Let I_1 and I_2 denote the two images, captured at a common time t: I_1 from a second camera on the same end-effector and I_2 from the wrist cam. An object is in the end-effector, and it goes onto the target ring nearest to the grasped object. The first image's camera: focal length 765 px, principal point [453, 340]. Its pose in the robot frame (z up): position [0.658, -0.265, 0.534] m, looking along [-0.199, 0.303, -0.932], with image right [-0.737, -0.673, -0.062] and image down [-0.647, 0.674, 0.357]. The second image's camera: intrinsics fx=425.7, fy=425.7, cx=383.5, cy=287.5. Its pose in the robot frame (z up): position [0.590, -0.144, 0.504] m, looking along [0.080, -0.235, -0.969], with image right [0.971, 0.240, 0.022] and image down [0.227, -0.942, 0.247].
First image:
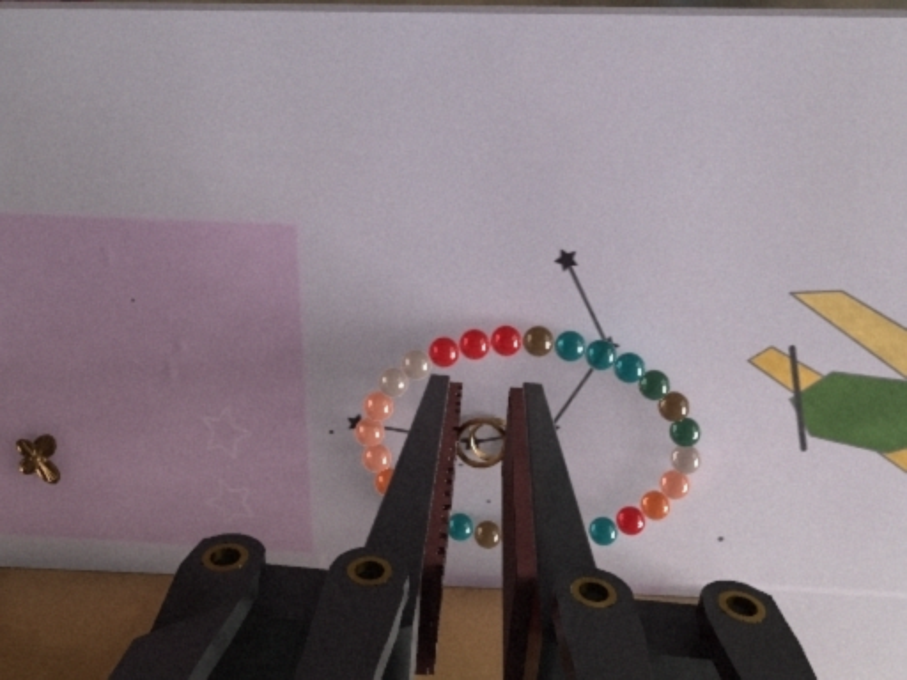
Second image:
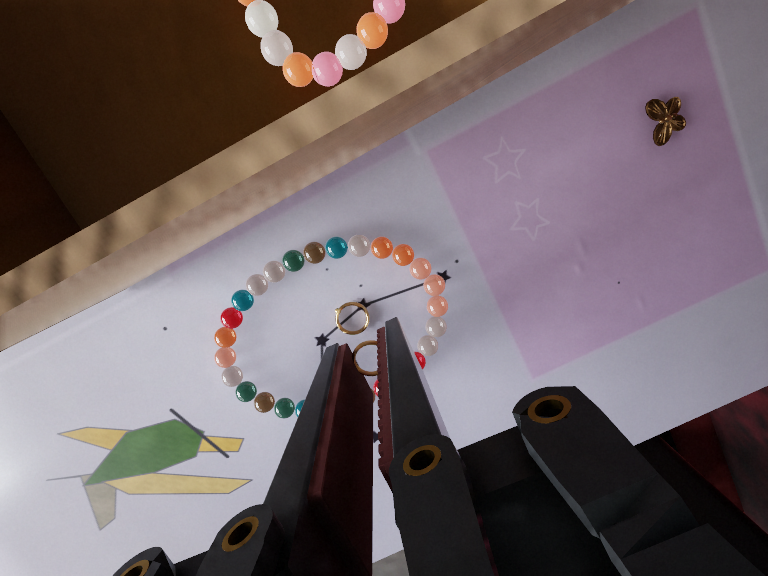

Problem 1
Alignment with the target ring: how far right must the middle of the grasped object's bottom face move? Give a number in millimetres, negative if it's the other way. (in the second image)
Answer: -8
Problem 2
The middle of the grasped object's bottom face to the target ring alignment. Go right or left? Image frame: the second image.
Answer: Left
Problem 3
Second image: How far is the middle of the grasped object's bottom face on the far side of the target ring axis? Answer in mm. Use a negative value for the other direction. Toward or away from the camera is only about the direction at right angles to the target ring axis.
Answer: +6
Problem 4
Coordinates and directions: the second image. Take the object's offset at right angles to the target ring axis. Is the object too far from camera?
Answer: Yes
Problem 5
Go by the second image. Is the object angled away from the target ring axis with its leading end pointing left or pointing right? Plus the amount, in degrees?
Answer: 1 degree left
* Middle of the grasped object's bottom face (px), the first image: [479, 441]
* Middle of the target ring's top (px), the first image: [493, 443]
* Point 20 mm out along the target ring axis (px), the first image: [492, 483]
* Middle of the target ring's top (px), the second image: [351, 318]
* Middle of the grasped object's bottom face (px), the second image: [371, 355]
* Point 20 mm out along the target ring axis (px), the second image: [348, 338]
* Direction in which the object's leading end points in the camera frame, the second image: [-0.04, -0.30, 0.95]
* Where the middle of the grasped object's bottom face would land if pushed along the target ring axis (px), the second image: [372, 336]
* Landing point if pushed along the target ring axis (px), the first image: [481, 408]
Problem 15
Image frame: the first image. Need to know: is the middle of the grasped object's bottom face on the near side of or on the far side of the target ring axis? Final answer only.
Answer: Near side
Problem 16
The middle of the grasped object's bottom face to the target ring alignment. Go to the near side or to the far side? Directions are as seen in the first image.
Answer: Far side
